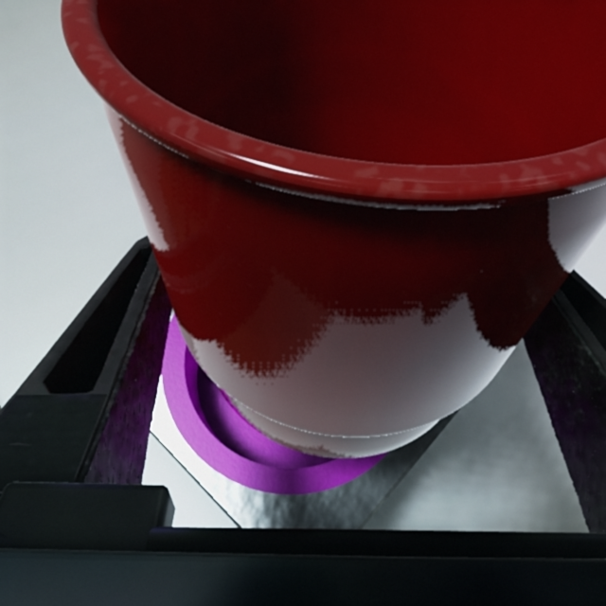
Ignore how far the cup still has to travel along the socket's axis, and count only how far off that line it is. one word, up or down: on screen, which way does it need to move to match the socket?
up
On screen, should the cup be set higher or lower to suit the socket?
higher
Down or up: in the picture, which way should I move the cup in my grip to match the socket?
up
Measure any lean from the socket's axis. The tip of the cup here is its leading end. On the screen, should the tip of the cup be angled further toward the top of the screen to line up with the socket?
Yes
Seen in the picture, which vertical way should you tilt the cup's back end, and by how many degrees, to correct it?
Down, 14°
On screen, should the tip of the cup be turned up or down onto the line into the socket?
up
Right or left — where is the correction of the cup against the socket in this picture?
Left
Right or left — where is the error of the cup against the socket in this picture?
Right
